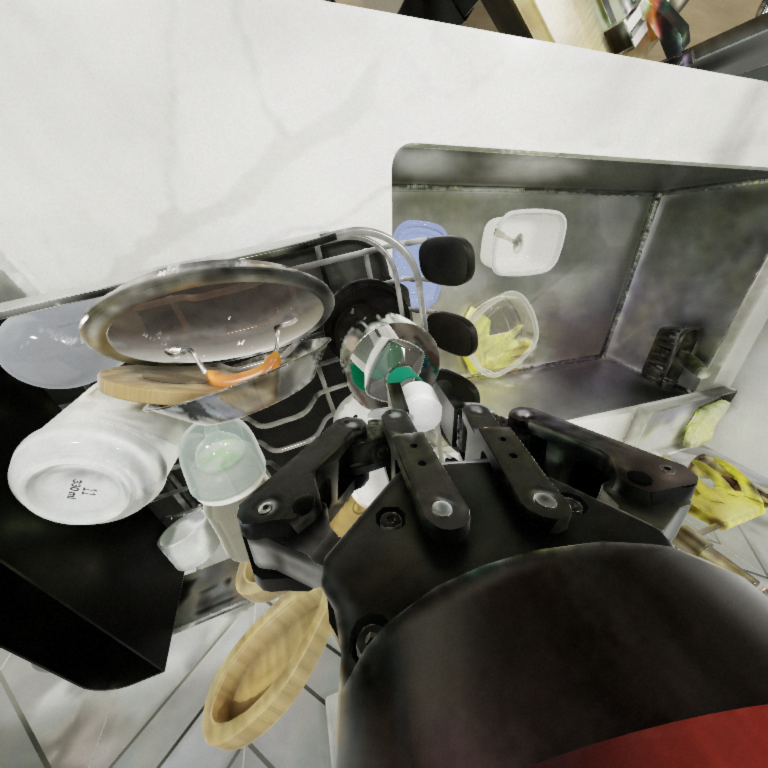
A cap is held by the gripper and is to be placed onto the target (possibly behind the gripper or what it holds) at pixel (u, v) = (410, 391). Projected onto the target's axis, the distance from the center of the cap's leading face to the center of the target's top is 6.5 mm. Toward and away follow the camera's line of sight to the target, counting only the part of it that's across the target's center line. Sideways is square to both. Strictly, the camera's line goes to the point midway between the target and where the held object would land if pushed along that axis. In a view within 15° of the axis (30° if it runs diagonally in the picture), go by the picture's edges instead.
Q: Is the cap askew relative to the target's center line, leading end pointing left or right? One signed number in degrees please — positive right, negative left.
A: 9.5

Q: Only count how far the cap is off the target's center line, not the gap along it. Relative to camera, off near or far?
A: Far

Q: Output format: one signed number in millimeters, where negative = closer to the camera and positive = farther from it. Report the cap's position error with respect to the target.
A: 2
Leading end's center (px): [415, 398]
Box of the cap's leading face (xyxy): [396, 381, 435, 414]
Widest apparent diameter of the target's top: 33 px
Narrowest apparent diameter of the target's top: 27 px
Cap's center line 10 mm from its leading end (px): [419, 407]
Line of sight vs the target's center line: 35.6°
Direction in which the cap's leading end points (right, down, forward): [-0.10, -0.47, 0.88]
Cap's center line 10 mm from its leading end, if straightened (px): [422, 407]
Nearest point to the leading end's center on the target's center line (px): [414, 396]
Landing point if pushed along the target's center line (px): [411, 393]
